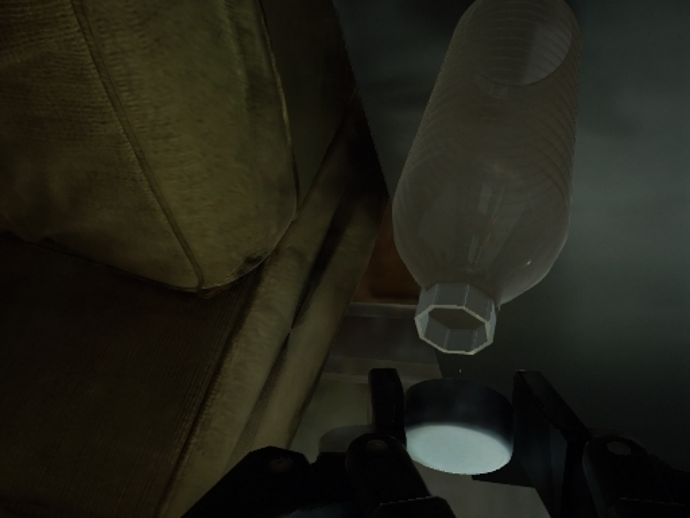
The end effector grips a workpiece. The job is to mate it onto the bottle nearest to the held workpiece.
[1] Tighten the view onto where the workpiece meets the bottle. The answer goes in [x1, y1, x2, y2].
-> [390, 230, 630, 470]
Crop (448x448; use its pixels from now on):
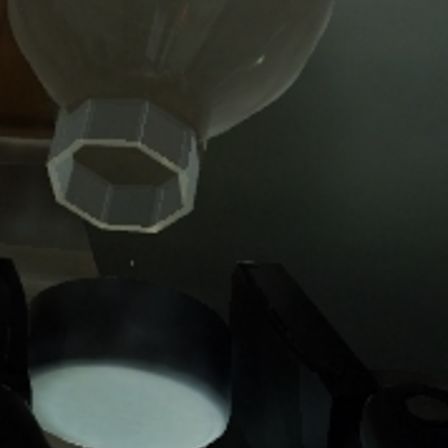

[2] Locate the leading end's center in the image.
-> x=126, y=330

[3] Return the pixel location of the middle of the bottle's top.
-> x=118, y=187

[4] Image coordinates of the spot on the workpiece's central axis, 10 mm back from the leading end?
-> x=119, y=394

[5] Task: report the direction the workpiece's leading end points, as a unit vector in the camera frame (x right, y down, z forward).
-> [0.21, -0.74, 0.64]

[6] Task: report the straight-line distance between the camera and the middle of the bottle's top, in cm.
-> 19.3 cm

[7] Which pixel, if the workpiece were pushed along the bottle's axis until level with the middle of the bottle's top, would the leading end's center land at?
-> x=152, y=184

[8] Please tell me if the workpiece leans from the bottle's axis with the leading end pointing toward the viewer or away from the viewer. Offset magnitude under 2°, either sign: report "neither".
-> toward

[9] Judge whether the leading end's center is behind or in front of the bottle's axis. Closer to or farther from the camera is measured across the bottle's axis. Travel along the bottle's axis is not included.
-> in front

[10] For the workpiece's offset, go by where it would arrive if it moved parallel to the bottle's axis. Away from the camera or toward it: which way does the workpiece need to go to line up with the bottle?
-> away

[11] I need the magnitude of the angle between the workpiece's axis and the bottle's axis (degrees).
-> 5
